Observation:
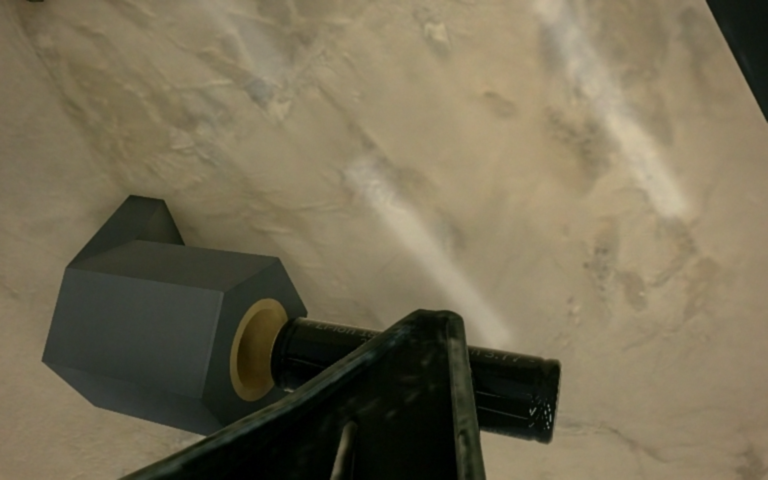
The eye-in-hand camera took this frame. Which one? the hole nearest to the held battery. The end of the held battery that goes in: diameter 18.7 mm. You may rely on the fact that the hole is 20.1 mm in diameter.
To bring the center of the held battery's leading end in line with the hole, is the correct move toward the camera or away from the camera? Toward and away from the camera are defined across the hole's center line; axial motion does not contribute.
Toward
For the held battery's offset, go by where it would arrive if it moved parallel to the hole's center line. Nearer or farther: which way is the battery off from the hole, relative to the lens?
Farther
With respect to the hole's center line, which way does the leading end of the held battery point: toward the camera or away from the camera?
Toward
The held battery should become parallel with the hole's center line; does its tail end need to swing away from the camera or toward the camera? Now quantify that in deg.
3° toward
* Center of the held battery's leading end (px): [284, 351]
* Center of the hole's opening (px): [261, 349]
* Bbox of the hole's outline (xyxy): [236, 308, 284, 390]
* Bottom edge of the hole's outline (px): [252, 391]
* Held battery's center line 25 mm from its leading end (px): [377, 370]
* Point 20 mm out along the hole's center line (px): [334, 363]
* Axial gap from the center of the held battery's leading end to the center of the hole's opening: 3 mm
